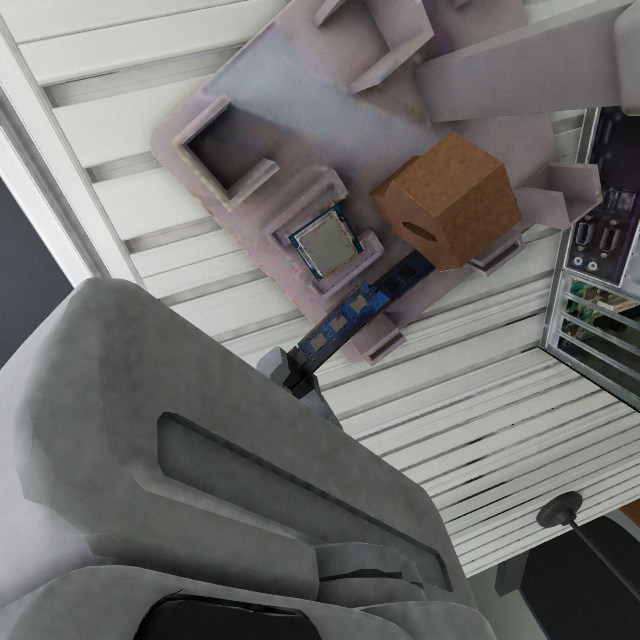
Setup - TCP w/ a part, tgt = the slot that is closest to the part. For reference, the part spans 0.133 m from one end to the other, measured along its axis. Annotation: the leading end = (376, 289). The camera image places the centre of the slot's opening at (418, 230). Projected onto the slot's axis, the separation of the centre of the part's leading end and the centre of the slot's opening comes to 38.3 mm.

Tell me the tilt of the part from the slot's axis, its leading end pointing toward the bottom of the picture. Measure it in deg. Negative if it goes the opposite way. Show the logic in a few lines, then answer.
Leading end at (376, 289)
50 mm back along its center line: (309, 352)
If it were straight, that would be at (304, 346)
The difference has a component of 7.7 px toward the bottom of the picture
At about 1.83 px/mm, that's 7.7 / 1.83 = 4.2 mm
Its tail end leans asin(4.2 / 50) = 5° that way, so its leading end points toward the top of the picture
=> -5
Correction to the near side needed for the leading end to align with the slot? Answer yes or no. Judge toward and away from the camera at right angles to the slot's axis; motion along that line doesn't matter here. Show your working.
Leading end at (376, 289), slot at (418, 230)
Gap along the axis ≈ 38.3 mm
Pushed straight in, it lands at (434, 242)
Its miss has a component of 5.5 px to the near side
Scale that way ≈ 0.58 px/mm
Offset = 5.5 / 0.58 = 9.5 mm
=> no
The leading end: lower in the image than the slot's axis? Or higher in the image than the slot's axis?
lower
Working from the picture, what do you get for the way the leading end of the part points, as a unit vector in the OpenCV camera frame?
[0.72, -0.69, -0.09]
